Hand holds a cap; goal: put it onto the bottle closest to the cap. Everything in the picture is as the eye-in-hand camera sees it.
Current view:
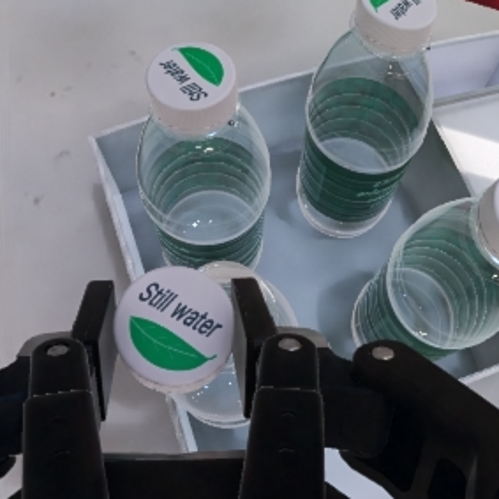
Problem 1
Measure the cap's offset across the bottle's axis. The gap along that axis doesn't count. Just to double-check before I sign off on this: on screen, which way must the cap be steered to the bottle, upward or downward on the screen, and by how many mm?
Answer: Upward, 10.9 mm

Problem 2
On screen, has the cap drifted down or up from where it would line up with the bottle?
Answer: Down

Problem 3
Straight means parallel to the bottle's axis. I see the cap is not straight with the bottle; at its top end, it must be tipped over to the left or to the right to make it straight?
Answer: It must be tipped to the left.

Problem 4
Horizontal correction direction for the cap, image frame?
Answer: right
